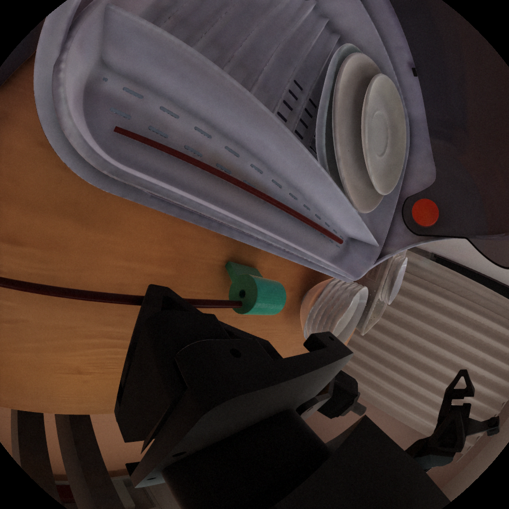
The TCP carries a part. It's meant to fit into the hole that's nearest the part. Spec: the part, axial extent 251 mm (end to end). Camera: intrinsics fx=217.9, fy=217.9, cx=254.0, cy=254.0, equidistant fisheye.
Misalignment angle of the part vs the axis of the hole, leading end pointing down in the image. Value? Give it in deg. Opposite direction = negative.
-3

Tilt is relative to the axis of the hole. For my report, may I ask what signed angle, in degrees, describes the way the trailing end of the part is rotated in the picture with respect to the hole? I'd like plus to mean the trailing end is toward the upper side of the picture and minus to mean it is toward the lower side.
-3°
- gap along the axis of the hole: 0.0043 m
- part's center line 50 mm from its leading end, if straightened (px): [188, 298]
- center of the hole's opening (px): [242, 293]
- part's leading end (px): [239, 304]
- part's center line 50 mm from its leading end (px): [190, 303]

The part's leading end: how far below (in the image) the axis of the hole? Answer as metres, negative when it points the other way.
0.0089

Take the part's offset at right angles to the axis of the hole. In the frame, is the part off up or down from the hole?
down

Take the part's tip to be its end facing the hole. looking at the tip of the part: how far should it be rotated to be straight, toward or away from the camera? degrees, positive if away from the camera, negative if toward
-4°

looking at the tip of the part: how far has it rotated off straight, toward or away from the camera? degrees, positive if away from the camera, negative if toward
+4°
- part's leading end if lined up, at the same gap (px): [238, 293]
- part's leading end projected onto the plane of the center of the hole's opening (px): [243, 304]
